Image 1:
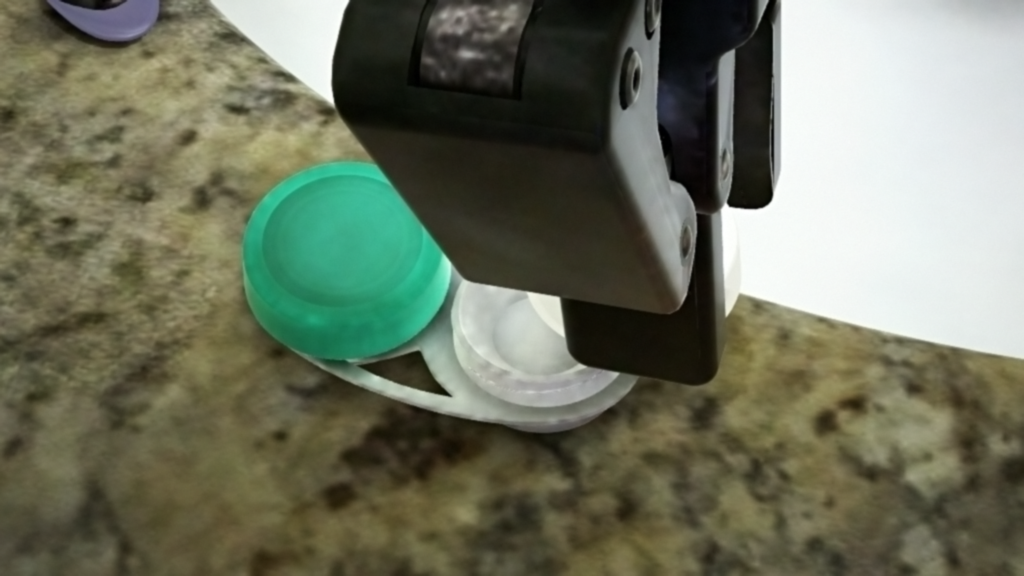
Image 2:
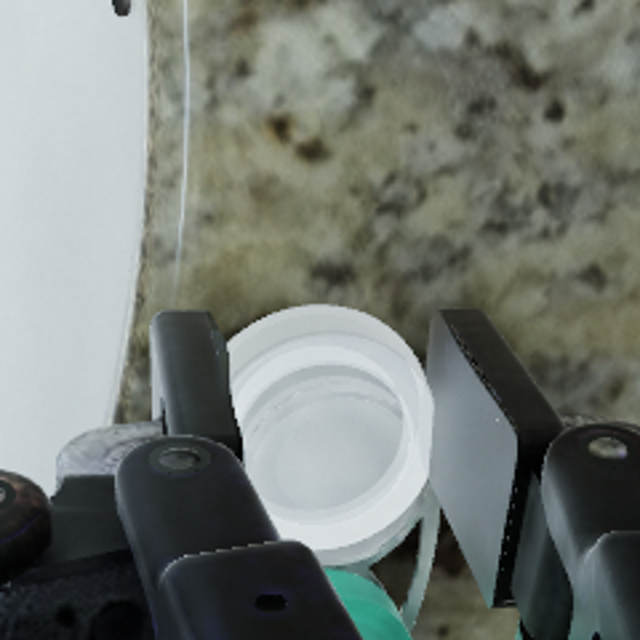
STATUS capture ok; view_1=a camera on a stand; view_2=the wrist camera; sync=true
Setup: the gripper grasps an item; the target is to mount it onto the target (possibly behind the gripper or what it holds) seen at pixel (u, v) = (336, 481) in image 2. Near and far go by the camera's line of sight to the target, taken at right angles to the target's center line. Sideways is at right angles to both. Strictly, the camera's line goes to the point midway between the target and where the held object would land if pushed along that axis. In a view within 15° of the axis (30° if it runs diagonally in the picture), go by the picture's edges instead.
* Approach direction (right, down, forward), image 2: [0.00, -0.31, 0.95]

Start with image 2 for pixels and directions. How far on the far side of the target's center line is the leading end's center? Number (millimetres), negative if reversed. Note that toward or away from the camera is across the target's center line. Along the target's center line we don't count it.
-13

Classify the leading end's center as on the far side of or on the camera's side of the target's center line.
Camera's side
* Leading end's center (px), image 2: (312, 419)
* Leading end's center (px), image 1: (632, 272)
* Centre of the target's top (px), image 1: (542, 309)
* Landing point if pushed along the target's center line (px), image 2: (303, 401)
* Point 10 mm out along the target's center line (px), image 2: (350, 513)
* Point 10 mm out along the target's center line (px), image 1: (542, 265)

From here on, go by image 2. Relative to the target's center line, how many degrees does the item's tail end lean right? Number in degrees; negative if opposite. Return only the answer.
0
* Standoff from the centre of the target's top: 7 mm
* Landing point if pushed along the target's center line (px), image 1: (631, 301)
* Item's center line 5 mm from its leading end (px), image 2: (318, 434)
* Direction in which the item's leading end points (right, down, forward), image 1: [0.02, 0.65, 0.76]
